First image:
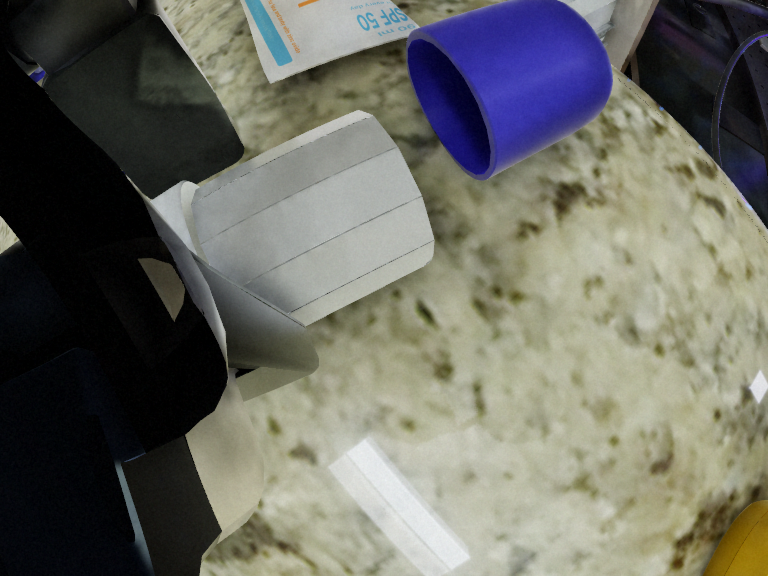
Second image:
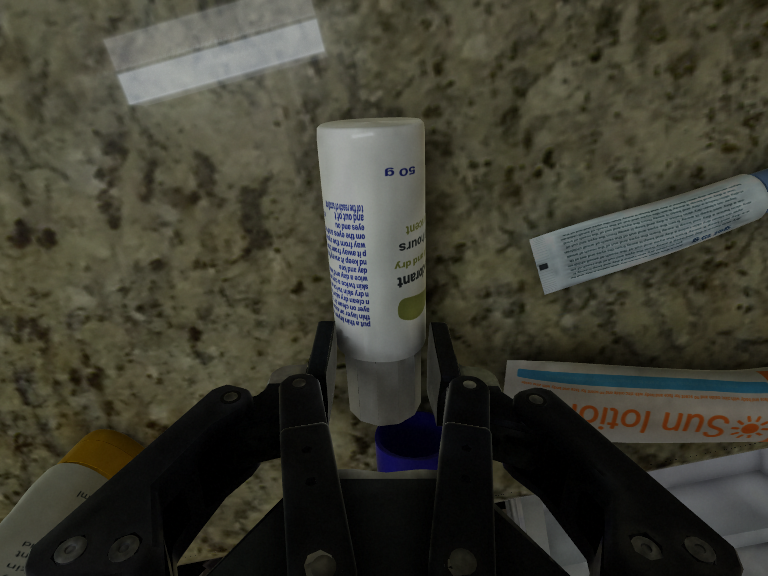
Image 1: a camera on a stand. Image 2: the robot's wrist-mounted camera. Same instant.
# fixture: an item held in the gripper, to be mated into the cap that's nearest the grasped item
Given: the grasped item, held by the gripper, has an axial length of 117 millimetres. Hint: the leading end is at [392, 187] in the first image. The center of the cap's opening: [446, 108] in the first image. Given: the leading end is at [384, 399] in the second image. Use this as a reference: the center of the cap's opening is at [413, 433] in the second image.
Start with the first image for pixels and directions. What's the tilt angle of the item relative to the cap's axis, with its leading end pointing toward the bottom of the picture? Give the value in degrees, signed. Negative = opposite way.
4
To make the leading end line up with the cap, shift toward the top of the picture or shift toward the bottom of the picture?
Up
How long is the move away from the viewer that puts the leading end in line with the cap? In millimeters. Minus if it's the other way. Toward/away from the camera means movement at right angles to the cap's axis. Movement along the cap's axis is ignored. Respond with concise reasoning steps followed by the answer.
The first image: leading end at [392, 187], cap at [446, 108]
The second image: leading end at [384, 399], cap at [413, 433]
Let g be the gap along the axis, d the offset away from the first image's camera, and s the offset downward in the first image
s ≈ 9.9 mm
In the first image it looks 16.1 mm out along the axis: 0.94 g + 0.33 d - 0.02 s = 16.1
In the second image it looks -13.0 mm across the axis (right is positive): 0.46 d - 0.89 s = -13.0
Solving: g = 20.5 mm, d = -9.1 mm
Answer: 9.1
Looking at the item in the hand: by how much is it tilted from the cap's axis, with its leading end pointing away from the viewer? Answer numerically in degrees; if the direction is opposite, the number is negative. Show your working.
If it were straight, the item would be seen about 84° from end-on
It's seen about 77° from end-on
Its back end leans 84 - 77 = 7° toward the viewer, so its leading end points away from the viewer
Answer: 7
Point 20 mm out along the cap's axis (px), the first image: [366, 146]
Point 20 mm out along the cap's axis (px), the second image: [413, 396]
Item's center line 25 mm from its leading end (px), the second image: [382, 353]
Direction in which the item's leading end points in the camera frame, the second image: [0.04, 0.90, 0.44]
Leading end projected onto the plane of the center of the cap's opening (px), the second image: [386, 437]
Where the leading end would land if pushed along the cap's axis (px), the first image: [480, 142]
